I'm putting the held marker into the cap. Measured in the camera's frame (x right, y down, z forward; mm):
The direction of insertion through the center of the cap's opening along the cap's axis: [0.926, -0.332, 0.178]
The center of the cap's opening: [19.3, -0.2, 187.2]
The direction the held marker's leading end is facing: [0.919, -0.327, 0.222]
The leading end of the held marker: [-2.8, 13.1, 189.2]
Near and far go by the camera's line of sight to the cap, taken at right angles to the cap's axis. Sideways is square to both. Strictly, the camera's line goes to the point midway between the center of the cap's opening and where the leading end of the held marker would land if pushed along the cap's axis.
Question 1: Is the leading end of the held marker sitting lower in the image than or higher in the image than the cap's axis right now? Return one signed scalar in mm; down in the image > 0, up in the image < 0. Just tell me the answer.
5

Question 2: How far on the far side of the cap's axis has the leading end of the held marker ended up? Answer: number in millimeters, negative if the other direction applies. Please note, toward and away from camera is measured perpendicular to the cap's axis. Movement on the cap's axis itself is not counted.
7

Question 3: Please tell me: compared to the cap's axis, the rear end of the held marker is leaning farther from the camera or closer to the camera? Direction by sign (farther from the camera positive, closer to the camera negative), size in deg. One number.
-3
